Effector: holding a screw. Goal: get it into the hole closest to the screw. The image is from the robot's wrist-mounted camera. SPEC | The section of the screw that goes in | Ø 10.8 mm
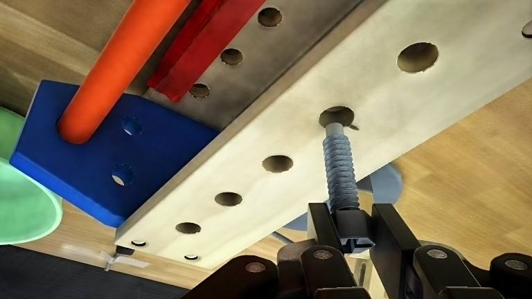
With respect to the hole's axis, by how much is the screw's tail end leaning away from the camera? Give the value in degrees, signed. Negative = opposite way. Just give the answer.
+5.5
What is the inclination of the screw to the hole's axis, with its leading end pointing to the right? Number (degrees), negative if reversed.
+0.6
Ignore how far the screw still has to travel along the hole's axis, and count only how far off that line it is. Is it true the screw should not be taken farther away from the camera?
Yes
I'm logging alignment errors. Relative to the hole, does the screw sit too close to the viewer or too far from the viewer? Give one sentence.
It sits too far from the viewer.
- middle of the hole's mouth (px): [336, 118]
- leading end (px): [334, 126]
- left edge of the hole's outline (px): [319, 121]
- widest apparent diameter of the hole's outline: 35 px
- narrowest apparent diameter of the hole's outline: 22 px
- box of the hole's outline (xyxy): [319, 106, 354, 129]
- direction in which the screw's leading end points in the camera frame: [-0.03, -0.85, 0.52]
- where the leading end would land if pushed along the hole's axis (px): [333, 122]
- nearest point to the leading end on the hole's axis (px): [337, 123]
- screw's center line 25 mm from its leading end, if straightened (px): [341, 177]
